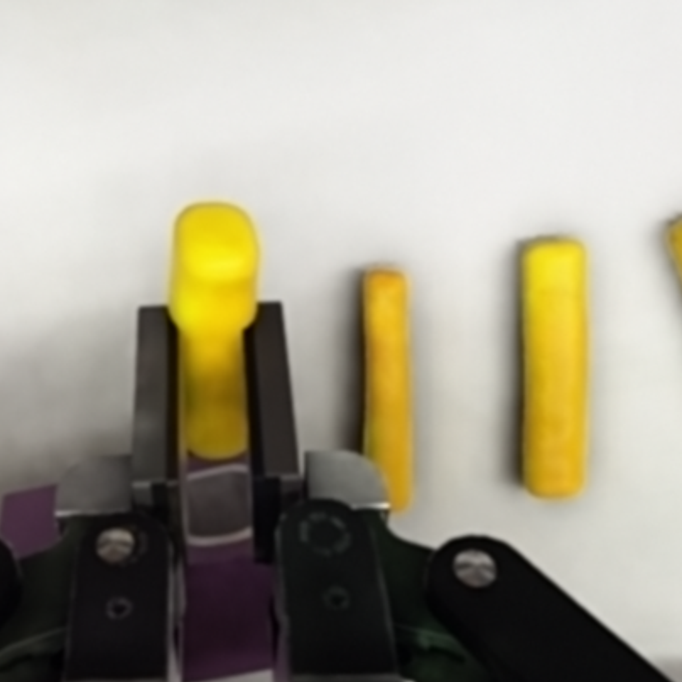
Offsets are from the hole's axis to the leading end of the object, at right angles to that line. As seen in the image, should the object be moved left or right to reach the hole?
Left
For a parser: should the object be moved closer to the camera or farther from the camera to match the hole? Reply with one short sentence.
It should be moved closer to the camera.
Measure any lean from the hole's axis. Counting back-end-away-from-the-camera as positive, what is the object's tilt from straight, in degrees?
-18 degrees
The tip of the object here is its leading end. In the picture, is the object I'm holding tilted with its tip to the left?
Yes
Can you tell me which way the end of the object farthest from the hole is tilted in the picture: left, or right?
Right
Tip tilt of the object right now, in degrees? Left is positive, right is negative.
+9°
